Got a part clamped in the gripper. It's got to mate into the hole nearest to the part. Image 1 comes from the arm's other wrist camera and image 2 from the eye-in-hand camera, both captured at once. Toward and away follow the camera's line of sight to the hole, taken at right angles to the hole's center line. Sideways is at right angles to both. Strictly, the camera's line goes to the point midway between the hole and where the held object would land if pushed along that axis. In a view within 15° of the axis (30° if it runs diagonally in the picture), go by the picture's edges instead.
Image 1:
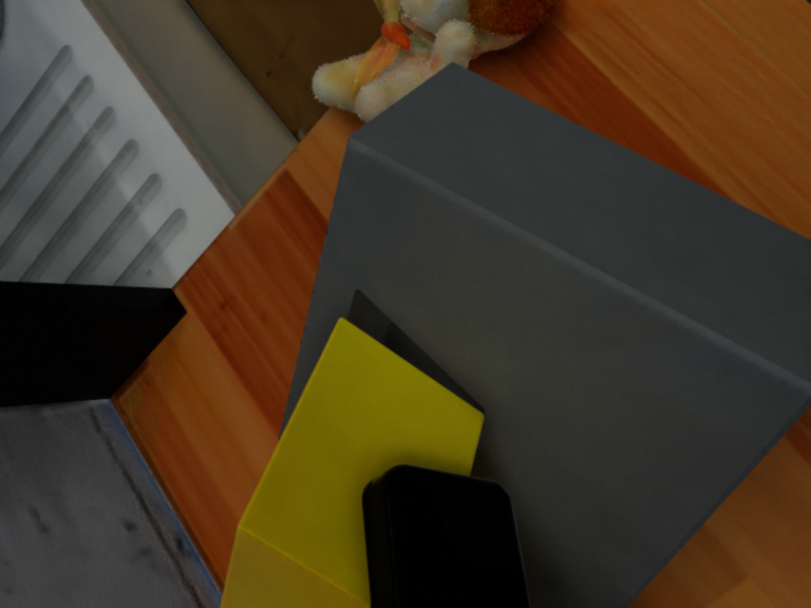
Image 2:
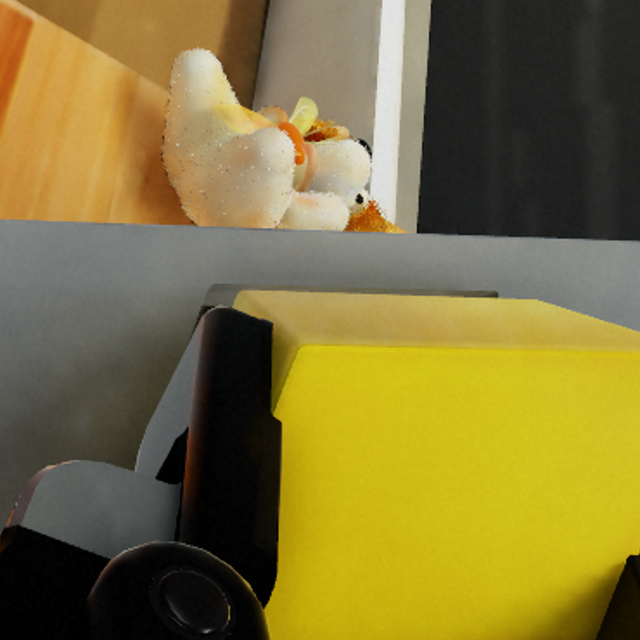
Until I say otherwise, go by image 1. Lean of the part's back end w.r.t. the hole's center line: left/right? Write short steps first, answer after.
Leading end at [386, 438]
30 mm back along its center line: [331, 590]
If it were straight, that would be at [286, 567]
The difference has a component of 49.5 px right
At about 6.86 px/mm, that's 49.5 / 6.86 = 7.2 mm
Its back end leans asin(7.2 / 30) = 14° that way, so its leading end points left
Final answer: Right

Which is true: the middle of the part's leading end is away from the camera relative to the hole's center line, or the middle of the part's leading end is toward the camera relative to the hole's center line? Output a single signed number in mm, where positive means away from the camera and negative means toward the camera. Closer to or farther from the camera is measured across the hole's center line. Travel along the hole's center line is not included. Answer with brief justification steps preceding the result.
Image 1: leading end at [386, 438], hole at [393, 422]
Image 2: leading end at [350, 401], hole at [323, 392]
Let g be the gap along the axis, d the offset away from image 1's camera, and s the offset to the right in image 1
s ≈ 0.8 mm
In image 1 it looks 3.0 mm out along the axis: 0.78 g + 0.63 d = 3.0
In image 2 it looks 3.1 mm out along the axis: 0.21 g - 0.9 d - 0.38 s = 3.1
Solving: g = 5.8 mm, d = -2.4 mm
Final answer: -2.4

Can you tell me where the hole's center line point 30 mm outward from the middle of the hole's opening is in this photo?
[299, 542]

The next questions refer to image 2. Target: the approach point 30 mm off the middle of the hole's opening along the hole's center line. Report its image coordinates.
[383, 380]

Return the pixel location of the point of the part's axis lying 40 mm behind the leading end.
[455, 499]

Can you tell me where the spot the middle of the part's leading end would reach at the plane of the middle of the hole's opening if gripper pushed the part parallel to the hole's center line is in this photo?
[340, 402]

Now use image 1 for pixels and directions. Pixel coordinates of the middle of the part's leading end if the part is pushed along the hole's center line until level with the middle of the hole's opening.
[402, 418]

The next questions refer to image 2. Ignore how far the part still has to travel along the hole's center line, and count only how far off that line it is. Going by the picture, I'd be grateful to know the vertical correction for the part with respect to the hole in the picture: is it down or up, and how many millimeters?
Up, 1.2 mm
